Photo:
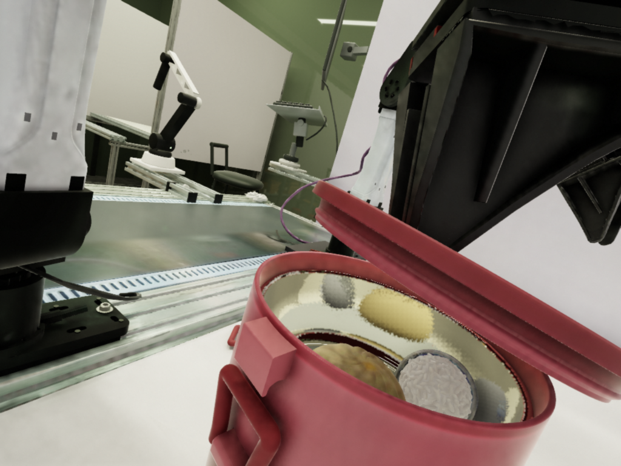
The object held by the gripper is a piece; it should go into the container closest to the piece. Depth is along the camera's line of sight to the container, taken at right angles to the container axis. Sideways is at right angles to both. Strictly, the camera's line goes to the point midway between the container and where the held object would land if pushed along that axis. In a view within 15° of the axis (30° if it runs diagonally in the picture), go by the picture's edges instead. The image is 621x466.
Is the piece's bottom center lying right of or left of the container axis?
Right

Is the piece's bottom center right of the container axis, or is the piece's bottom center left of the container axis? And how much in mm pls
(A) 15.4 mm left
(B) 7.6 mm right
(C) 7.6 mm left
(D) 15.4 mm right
D

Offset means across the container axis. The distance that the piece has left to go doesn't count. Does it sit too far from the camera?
No.

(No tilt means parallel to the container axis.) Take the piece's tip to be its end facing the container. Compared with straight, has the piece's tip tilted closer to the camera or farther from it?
Closer to the camera.

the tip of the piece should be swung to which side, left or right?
right
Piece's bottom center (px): (437, 289)
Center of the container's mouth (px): (393, 307)
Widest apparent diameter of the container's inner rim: 316 px
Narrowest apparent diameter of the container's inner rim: 114 px
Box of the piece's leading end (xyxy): [315, 216, 608, 403]
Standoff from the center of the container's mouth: 19.6 mm
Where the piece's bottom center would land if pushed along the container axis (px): (421, 325)
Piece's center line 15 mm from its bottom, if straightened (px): (449, 260)
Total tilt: 15 deg
